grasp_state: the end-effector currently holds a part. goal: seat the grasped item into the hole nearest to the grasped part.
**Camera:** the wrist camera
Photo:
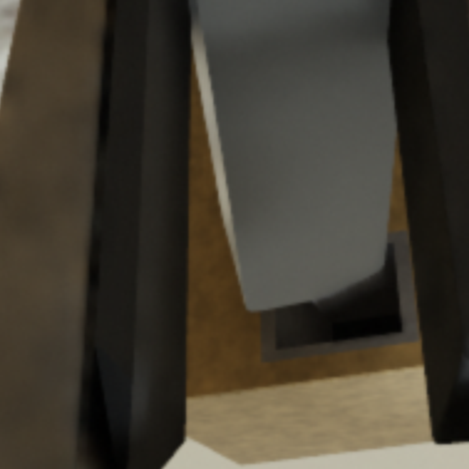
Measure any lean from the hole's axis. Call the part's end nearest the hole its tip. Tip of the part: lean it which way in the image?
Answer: Right
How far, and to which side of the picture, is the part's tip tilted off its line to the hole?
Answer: 14.9° to the left
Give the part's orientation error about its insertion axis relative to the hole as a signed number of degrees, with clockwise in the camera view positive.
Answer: -13.9°
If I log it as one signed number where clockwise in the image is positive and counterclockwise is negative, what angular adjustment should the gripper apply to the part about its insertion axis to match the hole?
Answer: 13.9°
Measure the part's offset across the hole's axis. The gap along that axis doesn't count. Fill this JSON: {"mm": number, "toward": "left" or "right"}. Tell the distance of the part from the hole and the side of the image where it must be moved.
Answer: {"mm": 1.7, "toward": "left"}
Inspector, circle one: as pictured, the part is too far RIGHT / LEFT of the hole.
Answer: Right
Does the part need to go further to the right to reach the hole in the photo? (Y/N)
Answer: N
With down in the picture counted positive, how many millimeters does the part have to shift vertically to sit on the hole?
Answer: -1.5 mm
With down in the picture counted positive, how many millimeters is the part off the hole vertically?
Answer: 1.5 mm
